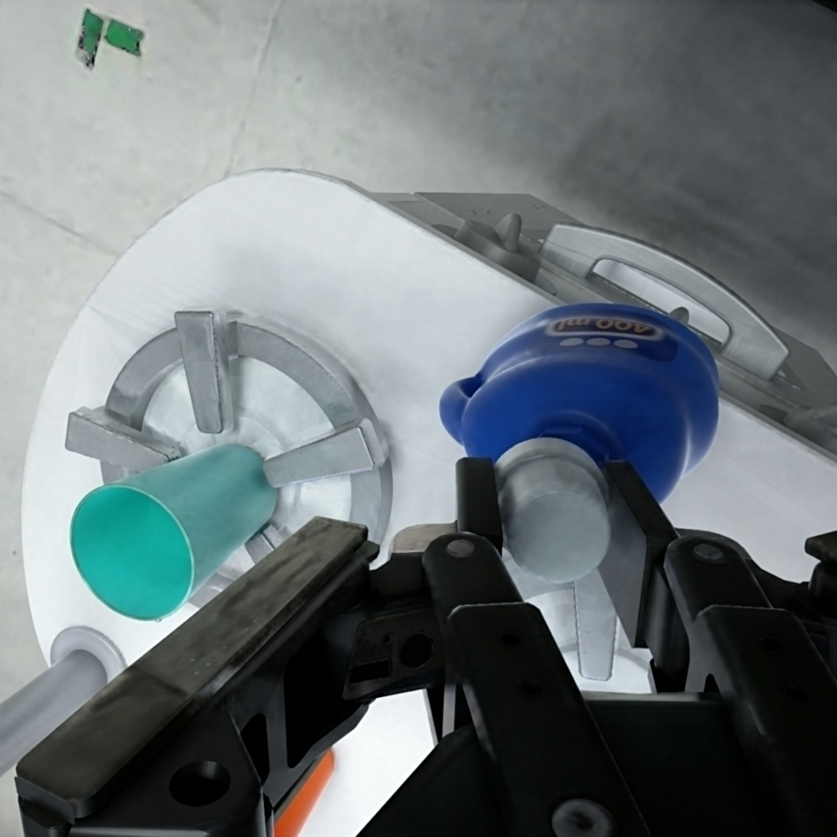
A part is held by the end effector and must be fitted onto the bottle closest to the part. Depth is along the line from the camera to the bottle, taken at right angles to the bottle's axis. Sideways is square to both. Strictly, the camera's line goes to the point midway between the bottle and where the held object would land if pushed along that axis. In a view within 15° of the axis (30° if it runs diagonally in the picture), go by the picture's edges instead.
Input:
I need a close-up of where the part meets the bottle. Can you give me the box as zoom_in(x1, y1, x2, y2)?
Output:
zoom_in(450, 430, 620, 600)
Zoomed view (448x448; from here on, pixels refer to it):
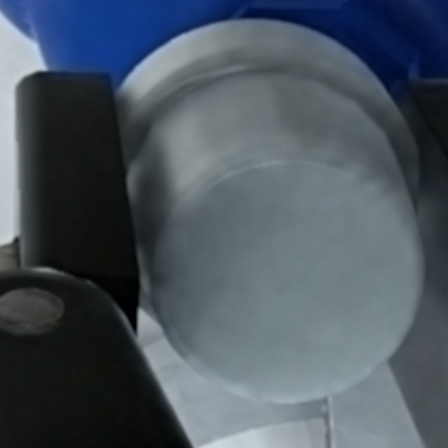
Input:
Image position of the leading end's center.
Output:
[247, 168]
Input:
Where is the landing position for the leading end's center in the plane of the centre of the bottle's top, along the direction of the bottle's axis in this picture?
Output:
[273, 117]
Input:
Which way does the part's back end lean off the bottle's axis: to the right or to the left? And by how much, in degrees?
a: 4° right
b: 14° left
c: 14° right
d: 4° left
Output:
c
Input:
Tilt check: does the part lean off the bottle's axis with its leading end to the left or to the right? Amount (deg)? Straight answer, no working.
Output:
left, 14°
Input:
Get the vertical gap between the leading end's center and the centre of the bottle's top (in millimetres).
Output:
12.9 mm
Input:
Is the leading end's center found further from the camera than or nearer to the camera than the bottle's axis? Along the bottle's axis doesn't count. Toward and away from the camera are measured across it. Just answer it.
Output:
further
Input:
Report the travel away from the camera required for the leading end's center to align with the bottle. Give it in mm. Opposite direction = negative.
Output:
-1.4
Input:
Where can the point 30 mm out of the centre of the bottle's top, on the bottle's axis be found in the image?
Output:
[237, 242]
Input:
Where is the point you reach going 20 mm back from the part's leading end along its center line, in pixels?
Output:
[280, 260]
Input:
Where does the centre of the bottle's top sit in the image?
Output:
[299, 113]
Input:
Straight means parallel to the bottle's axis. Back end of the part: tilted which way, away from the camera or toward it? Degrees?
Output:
Toward the camera, 8°
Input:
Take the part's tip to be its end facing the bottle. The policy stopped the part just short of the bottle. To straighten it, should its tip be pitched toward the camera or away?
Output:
Its tip should be pitched toward the camera.
